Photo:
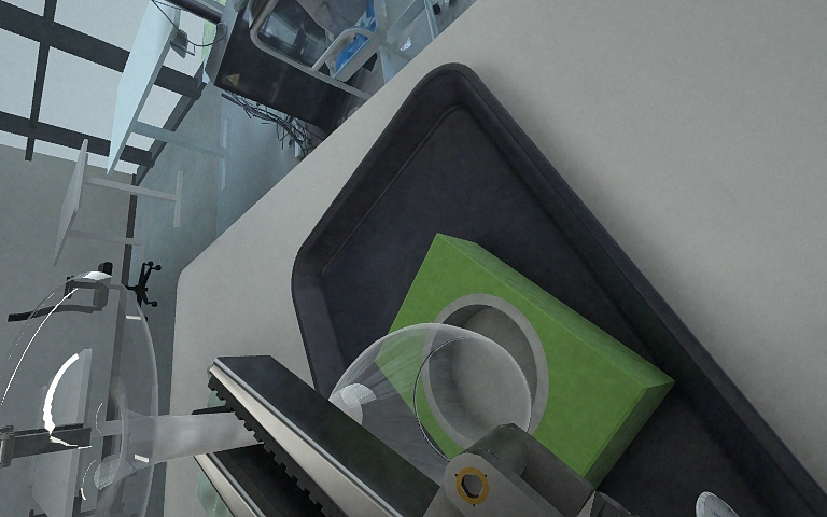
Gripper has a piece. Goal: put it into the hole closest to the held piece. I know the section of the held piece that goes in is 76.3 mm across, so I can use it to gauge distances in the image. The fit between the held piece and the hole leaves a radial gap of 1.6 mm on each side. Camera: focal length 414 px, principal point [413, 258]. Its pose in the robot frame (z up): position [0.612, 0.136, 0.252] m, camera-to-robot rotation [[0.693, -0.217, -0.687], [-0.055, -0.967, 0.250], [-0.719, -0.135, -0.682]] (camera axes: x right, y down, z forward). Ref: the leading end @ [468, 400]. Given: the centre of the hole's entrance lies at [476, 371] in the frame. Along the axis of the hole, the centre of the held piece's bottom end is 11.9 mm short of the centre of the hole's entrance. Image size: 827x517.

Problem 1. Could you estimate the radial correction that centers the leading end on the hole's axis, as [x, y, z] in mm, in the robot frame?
[-1.8, 15.3, 0.0]
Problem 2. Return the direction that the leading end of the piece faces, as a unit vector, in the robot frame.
[-0.27, -0.05, -0.96]
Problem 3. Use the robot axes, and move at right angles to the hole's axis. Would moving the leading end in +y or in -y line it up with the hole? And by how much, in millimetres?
15 mm +y
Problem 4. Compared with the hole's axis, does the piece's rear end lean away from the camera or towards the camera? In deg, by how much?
16 degrees towards
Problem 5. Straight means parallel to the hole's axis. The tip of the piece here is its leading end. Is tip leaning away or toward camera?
away
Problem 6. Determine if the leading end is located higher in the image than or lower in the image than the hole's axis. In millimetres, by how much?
15 mm lower
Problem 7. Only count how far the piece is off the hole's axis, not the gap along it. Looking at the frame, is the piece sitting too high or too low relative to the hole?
Too low
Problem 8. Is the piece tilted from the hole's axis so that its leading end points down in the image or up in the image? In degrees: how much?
1 degree down
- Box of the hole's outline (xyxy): [428, 304, 537, 443]
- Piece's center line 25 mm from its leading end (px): [449, 402]
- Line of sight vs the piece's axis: 24 degrees
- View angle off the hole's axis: 38 degrees
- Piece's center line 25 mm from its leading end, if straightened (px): [439, 404]
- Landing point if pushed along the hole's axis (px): [481, 398]
